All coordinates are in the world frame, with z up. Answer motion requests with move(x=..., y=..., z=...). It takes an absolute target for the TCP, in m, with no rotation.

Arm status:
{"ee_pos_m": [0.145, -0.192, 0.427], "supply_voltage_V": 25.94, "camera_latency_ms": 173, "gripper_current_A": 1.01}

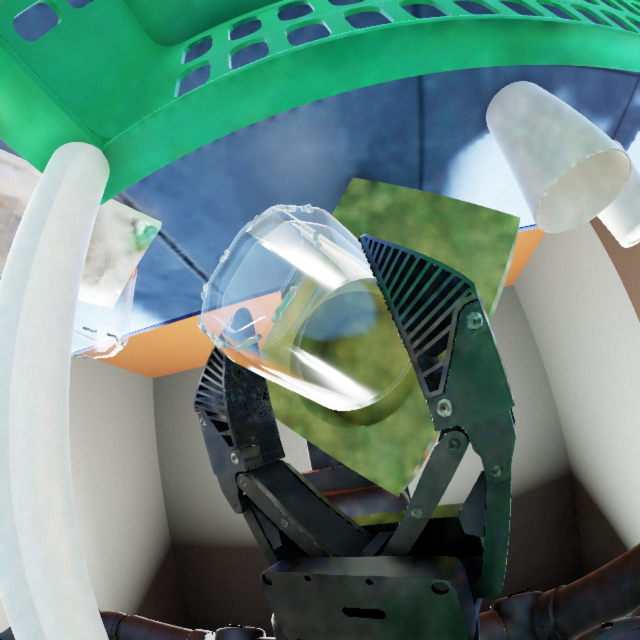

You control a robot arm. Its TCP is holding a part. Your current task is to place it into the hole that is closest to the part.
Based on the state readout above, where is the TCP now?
[0.145, -0.192, 0.427]

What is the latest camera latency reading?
173 ms
